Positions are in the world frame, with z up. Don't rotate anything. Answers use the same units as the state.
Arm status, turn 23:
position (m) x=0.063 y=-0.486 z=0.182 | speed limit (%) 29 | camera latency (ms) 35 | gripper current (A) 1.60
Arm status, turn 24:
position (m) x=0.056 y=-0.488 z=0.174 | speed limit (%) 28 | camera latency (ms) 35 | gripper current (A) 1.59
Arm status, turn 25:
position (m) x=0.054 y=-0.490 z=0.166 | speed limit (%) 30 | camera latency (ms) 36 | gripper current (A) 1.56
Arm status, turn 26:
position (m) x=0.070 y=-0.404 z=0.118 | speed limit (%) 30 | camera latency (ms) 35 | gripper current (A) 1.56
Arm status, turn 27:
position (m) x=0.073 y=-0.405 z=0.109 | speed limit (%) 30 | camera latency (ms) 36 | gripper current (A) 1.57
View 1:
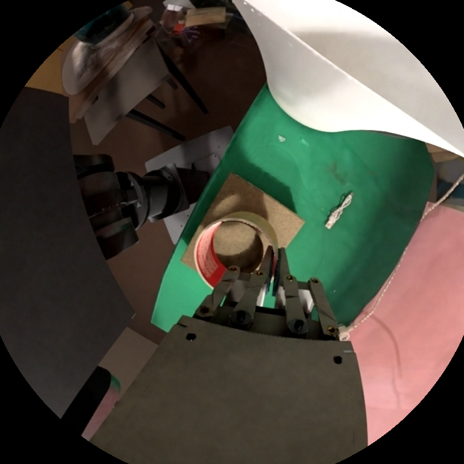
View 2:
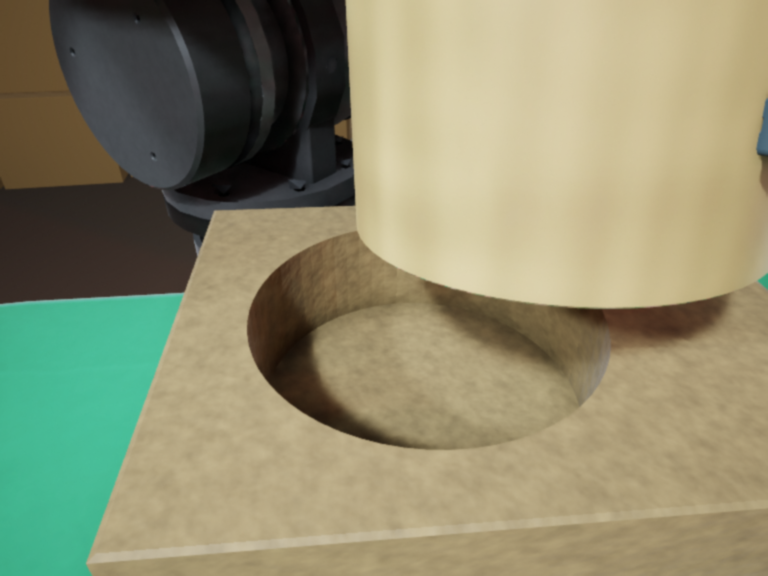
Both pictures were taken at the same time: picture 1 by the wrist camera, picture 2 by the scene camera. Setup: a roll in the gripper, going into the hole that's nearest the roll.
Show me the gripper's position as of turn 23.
x=0.063 y=-0.486 z=0.182
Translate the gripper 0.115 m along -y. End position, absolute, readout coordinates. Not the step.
x=0.073 y=-0.520 z=0.109
